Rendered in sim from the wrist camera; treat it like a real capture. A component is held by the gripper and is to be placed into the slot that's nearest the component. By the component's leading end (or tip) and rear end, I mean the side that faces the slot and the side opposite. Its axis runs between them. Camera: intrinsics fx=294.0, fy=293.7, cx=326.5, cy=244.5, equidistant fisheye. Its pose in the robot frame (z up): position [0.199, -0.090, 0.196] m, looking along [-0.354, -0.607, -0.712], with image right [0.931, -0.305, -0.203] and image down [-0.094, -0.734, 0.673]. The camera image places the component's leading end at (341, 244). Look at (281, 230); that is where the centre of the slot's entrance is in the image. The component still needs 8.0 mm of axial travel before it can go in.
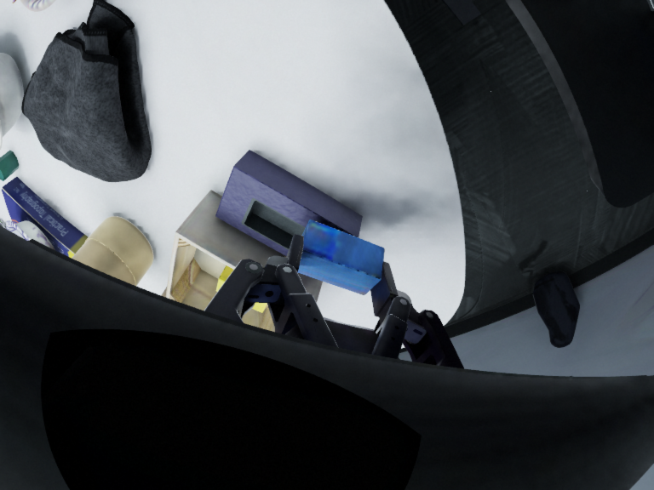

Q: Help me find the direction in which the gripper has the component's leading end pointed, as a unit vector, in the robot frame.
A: [0.04, 0.15, -0.99]
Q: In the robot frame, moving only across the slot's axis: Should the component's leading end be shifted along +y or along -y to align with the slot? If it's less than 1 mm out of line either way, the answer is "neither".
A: +y
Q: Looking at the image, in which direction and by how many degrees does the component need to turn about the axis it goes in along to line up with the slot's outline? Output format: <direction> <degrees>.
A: clockwise 9
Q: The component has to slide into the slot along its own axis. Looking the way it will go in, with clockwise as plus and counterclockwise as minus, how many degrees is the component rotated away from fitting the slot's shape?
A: -9°
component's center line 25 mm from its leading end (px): (335, 271)
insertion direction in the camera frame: [0.20, -0.67, 0.71]
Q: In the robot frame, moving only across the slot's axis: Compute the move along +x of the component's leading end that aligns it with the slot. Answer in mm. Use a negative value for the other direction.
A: -48
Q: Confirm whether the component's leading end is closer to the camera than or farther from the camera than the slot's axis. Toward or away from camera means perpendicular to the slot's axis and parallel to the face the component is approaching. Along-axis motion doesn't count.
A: closer
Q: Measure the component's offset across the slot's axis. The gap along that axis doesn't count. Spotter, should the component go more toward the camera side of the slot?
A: No
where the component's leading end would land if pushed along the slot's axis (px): (343, 237)
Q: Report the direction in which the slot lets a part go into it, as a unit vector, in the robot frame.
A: [0.00, 0.00, -1.00]
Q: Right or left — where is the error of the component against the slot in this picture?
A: Right
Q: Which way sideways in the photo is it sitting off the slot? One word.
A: right
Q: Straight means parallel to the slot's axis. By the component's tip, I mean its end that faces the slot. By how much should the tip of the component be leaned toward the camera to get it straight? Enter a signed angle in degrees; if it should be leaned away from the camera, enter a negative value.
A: -8°
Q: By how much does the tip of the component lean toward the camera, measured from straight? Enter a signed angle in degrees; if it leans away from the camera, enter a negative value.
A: 8°
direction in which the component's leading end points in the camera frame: [0.19, -0.78, 0.60]
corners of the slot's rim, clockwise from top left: (254, 200), (322, 238), (305, 258), (243, 223)
